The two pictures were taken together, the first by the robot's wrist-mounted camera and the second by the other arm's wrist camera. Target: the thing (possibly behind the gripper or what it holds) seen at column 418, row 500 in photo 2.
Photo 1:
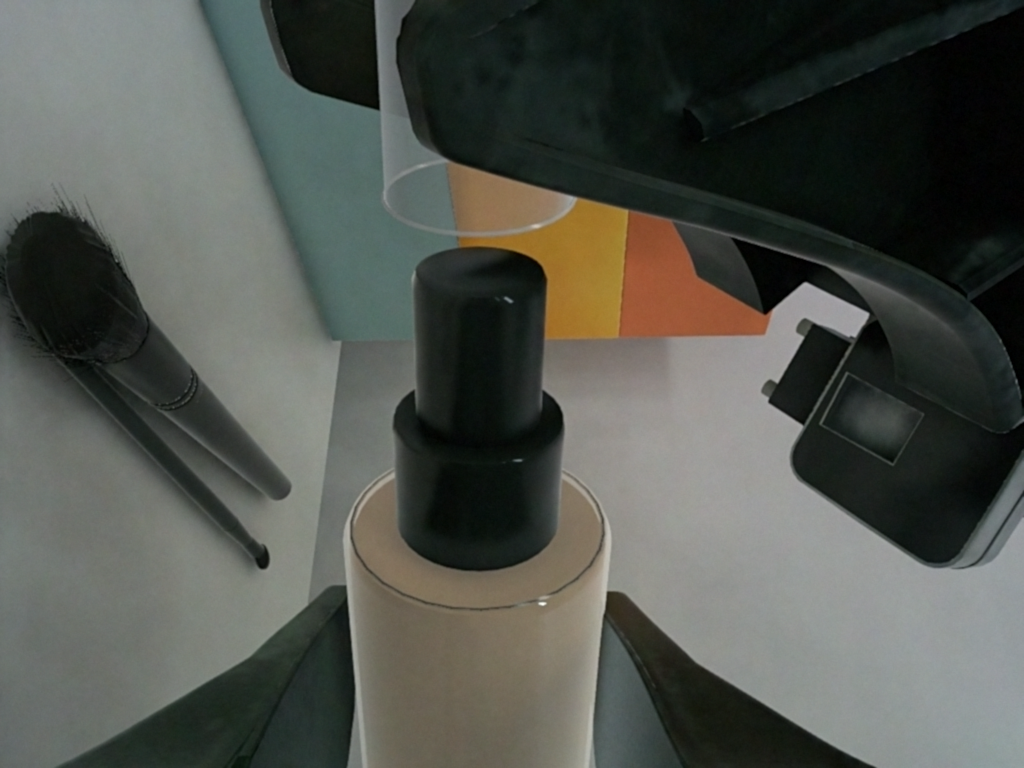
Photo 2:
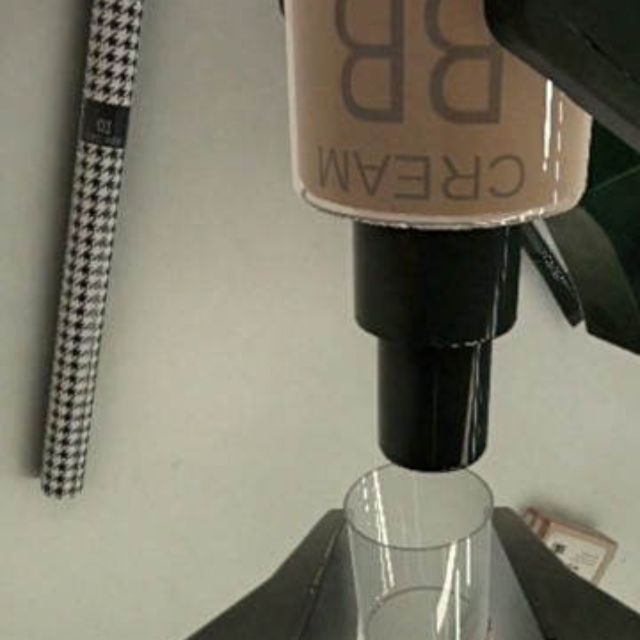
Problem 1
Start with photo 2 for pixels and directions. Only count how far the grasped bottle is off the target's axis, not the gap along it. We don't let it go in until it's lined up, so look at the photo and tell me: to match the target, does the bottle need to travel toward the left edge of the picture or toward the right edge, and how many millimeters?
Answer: Toward the left edge, 2.4 mm
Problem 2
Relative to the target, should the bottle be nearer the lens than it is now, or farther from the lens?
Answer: Nearer
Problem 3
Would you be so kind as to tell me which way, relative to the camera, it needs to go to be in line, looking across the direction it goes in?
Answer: Toward the camera
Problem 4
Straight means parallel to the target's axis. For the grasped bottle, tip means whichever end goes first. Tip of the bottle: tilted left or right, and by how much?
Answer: Left by 3°
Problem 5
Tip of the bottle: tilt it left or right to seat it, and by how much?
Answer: Right by 3°
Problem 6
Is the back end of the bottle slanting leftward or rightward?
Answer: It slants rightward.
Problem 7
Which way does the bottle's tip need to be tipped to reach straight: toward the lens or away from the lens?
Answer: Away from the lens, by 4°.
